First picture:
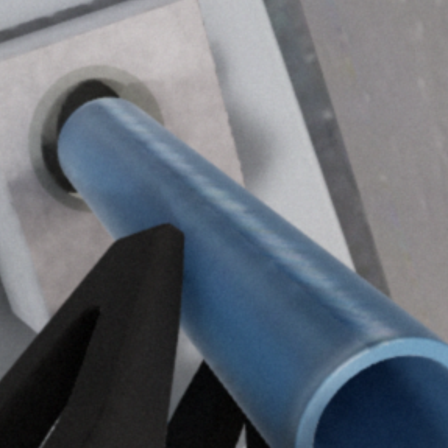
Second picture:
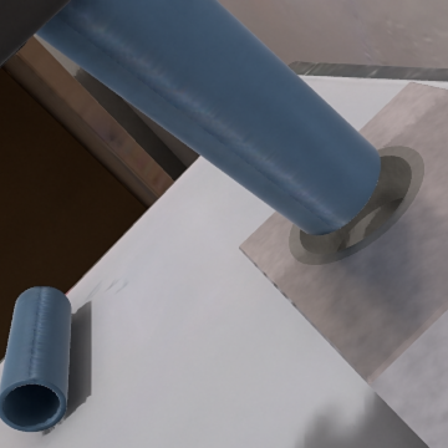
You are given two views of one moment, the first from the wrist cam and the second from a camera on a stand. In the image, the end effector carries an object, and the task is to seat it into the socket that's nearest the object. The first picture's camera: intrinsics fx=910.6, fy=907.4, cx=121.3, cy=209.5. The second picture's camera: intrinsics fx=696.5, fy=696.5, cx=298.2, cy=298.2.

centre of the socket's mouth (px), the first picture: (98, 139)
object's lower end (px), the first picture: (106, 146)
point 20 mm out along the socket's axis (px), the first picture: (137, 148)
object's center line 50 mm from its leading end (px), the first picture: (183, 223)
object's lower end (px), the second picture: (337, 188)
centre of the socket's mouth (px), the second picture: (353, 203)
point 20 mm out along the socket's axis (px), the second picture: (296, 132)
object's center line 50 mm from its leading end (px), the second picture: (138, 23)
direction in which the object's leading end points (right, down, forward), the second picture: [0.67, 0.43, 0.61]
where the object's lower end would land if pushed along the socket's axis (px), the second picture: (352, 206)
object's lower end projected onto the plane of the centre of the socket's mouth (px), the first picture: (96, 144)

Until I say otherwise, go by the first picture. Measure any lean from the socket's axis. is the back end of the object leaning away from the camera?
no

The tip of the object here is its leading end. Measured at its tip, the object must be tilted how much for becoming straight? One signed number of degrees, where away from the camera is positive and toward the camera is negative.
-6°

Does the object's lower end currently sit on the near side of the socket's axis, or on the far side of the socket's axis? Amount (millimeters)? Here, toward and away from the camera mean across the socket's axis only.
near side, 0.3 mm

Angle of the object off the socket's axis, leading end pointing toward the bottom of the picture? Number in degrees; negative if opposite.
-11

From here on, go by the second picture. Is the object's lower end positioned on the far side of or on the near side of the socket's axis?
near side

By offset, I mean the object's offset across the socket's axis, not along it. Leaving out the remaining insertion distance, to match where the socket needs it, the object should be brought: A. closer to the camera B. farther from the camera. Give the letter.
B
